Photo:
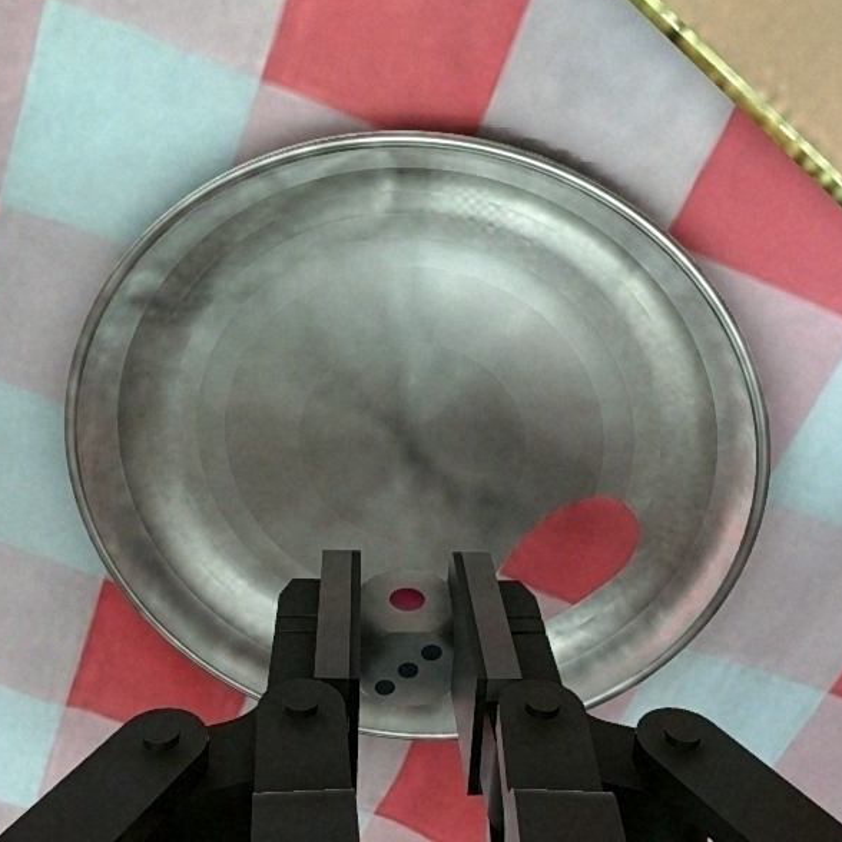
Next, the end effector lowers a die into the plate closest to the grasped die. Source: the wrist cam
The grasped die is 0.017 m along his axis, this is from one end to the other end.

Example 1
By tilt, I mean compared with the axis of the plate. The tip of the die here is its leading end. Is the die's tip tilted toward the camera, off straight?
Yes.
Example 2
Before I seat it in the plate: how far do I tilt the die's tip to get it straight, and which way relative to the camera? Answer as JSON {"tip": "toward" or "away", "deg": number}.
{"tip": "away", "deg": 2}
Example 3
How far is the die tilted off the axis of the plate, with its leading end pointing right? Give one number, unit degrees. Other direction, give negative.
-8
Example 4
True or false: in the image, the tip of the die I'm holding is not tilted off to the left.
False
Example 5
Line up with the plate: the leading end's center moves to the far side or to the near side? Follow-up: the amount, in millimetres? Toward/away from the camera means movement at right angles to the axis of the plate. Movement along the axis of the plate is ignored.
14.0 mm to the near side
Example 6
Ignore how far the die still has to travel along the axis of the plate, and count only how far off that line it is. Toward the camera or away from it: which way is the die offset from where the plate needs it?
Away
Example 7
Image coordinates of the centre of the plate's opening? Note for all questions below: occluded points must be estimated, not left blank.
(406, 480)
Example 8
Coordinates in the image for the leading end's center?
(404, 605)
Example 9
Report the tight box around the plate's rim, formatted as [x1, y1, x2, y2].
[81, 148, 750, 732]
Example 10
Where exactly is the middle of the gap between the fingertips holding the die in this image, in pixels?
(405, 617)
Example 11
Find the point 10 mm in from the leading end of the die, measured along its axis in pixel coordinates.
(406, 642)
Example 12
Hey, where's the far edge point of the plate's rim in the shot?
(365, 732)
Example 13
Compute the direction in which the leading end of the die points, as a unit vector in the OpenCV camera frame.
[-0.04, -0.47, 0.88]
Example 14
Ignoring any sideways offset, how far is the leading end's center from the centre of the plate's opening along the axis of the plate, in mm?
21.4 mm
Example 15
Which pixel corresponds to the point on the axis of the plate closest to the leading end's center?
(395, 540)
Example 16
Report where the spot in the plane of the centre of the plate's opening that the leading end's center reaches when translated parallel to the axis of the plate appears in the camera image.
(413, 542)
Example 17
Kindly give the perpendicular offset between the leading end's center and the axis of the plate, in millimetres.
14.4
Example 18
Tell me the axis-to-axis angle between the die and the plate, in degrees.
8
